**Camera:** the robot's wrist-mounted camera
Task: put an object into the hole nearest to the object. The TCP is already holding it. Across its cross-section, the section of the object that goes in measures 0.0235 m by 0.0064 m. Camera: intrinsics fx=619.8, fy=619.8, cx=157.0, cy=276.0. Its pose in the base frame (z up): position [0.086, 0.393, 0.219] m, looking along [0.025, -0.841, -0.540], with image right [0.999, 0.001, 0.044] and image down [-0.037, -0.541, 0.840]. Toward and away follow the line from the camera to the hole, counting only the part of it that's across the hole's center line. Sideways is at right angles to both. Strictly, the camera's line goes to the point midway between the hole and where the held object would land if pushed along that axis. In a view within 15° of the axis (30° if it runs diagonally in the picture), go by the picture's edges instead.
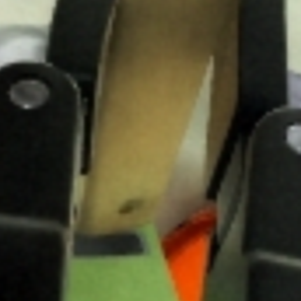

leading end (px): x=114, y=223
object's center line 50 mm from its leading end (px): x=134, y=133
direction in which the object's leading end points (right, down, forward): [-0.16, 0.32, 0.93]
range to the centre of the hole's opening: 19.2 cm
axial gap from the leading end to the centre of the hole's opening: 9.7 mm
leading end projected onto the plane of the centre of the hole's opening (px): x=103, y=241
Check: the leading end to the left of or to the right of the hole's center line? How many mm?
left, 0.6 mm
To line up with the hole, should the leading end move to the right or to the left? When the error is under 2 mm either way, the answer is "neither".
neither
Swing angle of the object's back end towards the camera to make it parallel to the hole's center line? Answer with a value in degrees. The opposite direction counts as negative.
-18.7
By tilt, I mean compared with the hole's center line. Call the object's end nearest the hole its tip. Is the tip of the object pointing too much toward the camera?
No
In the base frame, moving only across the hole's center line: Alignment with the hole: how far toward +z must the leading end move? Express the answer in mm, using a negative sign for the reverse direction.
0.9
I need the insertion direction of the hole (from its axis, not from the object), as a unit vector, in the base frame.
[-0.39, -0.92, 0.00]
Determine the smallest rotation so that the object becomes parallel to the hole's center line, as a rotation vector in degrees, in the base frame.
[-13, 6, -14]
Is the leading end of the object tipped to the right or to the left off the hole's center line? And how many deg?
right, 7.0 degrees
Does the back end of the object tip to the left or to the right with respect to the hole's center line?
left
